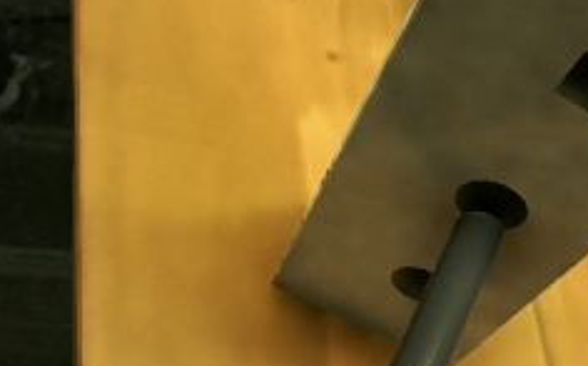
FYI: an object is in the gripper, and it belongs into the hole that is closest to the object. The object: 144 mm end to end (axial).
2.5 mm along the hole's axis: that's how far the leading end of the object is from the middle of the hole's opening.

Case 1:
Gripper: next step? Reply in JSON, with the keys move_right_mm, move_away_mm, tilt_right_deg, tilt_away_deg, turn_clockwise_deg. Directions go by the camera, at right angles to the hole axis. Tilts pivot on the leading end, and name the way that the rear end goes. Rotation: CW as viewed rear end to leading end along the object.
{"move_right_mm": 0.4, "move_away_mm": -3.3, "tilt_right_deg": 5, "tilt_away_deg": -3, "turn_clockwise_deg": 0}
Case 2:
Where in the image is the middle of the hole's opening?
(491, 205)
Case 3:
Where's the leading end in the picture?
(483, 222)
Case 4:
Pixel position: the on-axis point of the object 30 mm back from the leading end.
(436, 330)
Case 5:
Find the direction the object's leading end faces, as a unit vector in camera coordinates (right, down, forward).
[0.34, -0.80, 0.49]
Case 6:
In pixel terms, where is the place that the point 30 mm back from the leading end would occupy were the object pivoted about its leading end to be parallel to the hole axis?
(448, 330)
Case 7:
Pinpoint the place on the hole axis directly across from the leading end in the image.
(488, 214)
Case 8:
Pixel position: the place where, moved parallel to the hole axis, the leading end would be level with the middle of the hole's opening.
(486, 213)
